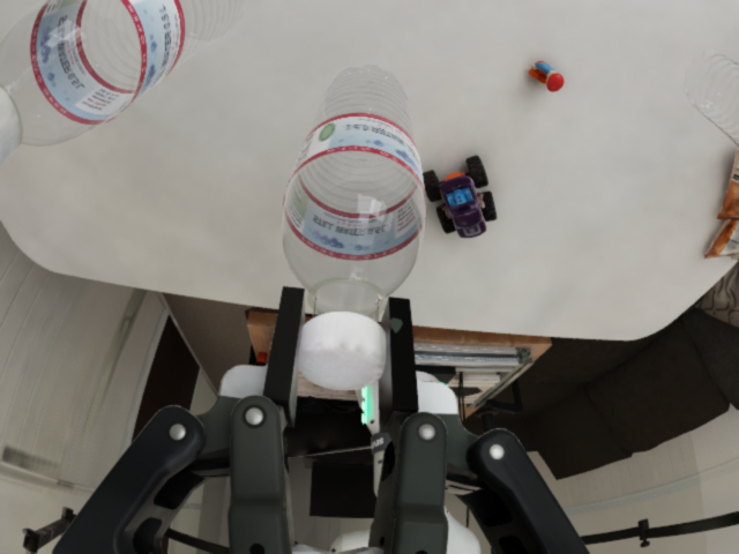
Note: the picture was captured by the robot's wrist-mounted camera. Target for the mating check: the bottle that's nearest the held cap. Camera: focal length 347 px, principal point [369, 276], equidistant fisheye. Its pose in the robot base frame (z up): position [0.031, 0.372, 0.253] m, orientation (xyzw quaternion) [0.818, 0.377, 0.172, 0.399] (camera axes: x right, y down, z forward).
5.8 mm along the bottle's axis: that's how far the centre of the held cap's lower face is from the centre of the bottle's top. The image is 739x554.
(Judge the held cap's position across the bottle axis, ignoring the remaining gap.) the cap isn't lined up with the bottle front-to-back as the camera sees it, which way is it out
forward, toward the camera
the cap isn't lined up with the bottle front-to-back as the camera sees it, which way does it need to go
back, away from the camera
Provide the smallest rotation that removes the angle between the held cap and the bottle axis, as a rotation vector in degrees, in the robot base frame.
[8, 6, 0]
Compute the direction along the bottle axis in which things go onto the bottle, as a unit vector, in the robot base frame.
[0.00, 0.00, -1.00]
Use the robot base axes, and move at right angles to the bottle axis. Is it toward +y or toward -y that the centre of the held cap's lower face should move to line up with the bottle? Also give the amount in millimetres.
-y, 1 mm
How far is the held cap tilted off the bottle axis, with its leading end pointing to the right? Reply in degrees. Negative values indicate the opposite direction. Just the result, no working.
-1
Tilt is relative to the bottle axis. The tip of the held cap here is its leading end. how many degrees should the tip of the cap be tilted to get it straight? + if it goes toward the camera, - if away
+10°
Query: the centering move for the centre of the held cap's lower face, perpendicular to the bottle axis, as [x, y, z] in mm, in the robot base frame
[1.3, -0.9, 0.0]
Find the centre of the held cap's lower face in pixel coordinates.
[343, 340]
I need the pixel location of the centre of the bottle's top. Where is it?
[344, 327]
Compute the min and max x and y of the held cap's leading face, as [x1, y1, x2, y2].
[299, 310, 387, 364]
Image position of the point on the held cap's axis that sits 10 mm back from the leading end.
[341, 365]
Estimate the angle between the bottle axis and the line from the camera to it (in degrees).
60 degrees
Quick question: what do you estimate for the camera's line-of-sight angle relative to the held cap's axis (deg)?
52 degrees
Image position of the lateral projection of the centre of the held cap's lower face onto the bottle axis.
[343, 342]
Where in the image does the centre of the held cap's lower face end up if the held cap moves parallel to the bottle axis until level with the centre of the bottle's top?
[344, 324]
